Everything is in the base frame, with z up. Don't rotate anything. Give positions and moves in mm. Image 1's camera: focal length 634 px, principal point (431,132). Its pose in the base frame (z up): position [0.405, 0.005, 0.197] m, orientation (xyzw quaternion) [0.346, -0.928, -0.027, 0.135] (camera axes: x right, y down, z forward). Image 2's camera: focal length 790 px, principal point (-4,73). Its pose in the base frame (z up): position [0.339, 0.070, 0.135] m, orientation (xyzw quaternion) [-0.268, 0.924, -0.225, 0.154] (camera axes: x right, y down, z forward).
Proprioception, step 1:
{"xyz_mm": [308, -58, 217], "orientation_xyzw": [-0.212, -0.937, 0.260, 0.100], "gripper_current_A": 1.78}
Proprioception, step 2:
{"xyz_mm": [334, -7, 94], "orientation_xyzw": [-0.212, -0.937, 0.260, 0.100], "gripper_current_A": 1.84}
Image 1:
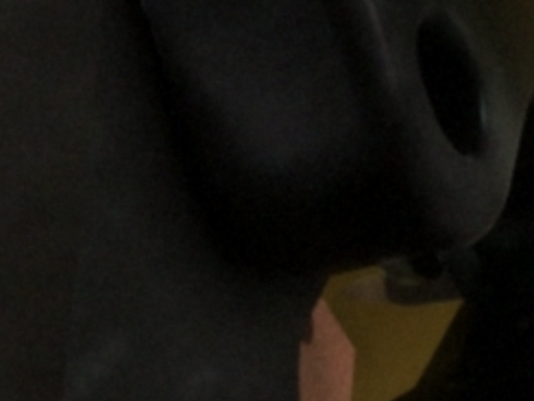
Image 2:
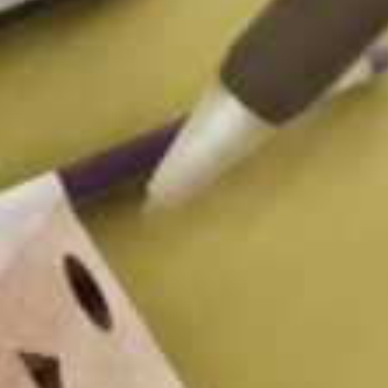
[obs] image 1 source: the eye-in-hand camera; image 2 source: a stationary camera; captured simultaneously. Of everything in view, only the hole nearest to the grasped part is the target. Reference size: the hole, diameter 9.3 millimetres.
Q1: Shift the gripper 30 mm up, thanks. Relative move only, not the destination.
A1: [0, 0, 30]
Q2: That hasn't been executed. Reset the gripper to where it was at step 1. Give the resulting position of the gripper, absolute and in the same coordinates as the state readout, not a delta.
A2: [308, -58, 217]
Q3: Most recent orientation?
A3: [-0.212, -0.937, 0.260, 0.100]
